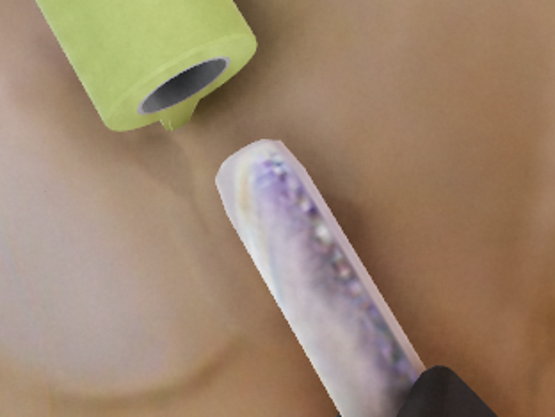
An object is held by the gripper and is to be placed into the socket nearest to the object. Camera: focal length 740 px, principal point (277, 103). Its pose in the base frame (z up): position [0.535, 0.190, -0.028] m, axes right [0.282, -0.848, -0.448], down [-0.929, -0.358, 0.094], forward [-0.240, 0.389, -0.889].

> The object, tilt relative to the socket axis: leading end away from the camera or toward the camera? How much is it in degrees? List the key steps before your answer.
Leading end at (244, 153)
30 mm back along its center line: (366, 362)
If it were straight, that would be at (366, 359)
The difference has a component of 3.1 px toward the camera
At about 1.5 px/mm, that's 3.1 / 1.5 = 2.1 mm
Its back end leans asin(2.1 / 30) = 4° that way, so its leading end points away from the camera
So: Away, 4°

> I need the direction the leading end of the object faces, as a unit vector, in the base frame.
[0.57, 0.82, -0.06]

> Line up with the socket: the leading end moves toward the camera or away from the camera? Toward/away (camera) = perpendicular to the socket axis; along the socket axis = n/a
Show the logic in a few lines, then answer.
Leading end at (244, 153), socket at (184, 86)
Gap along the axis ≈ 12.6 mm
Pushed straight in, it lands at (196, 72)
Its miss has a component of 5.4 px toward the camera
Scale that way ≈ 1.9 px/mm
Offset = 5.4 / 1.9 = 2.8 mm
So: Away

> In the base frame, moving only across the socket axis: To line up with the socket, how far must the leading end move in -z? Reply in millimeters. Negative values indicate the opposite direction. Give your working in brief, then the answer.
Move right ≈ -2.3 mm, along [0.69, -0.51, -0.51]
Move away from the camera ≈ 2.9 mm, along [-0.41, 0.30, -0.86]
z: -2.3 × -0.51 + 2.9 × -0.86 = -1.3 mm
So: 1.3

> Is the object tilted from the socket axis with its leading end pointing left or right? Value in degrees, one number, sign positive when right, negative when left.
0

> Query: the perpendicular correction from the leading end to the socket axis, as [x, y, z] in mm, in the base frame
[-2.7, 2.0, -1.3]

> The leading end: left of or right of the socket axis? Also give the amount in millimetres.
Right, 2.3 mm

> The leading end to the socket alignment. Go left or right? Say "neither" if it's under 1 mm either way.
Left
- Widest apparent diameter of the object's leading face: 77 px
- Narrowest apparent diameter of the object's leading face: 16 px
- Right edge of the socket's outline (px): (226, 61)
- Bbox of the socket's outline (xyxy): [141, 58, 226, 112]
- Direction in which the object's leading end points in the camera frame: [-0.51, -0.83, 0.24]
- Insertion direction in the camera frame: [-0.51, -0.84, 0.17]
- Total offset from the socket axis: 3.7 mm
